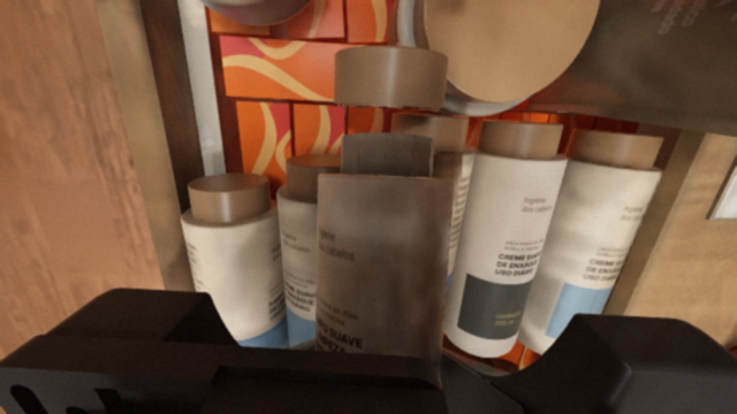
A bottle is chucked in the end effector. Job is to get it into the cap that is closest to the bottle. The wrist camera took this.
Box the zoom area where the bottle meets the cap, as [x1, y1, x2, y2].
[250, 0, 640, 390]
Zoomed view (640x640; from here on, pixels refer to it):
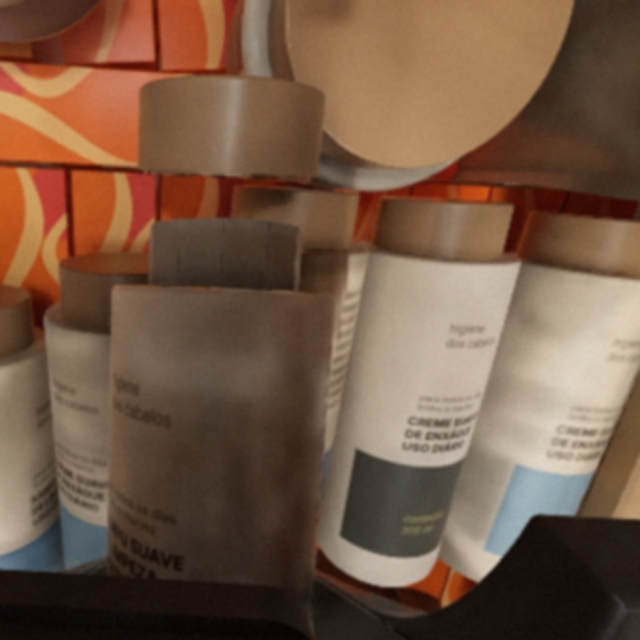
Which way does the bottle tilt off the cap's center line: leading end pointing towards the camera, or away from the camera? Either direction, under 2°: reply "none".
Away
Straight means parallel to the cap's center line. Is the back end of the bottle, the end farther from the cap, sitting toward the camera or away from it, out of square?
Toward the camera
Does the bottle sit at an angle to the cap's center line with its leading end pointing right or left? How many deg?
1° left
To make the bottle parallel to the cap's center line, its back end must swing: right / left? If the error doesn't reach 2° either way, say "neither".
neither
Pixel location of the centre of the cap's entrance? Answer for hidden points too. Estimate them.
(226, 176)
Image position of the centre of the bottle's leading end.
(225, 229)
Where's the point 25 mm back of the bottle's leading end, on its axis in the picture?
(220, 324)
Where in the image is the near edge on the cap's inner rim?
(226, 175)
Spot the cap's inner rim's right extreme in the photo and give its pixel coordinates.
(307, 180)
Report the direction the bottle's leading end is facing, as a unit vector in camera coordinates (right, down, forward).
[0.04, -0.99, -0.12]
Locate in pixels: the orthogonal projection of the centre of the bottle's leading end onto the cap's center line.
(223, 227)
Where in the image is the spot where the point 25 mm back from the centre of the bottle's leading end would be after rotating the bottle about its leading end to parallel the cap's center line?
(219, 320)
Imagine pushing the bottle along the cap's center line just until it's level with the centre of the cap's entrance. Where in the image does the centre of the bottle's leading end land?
(228, 176)
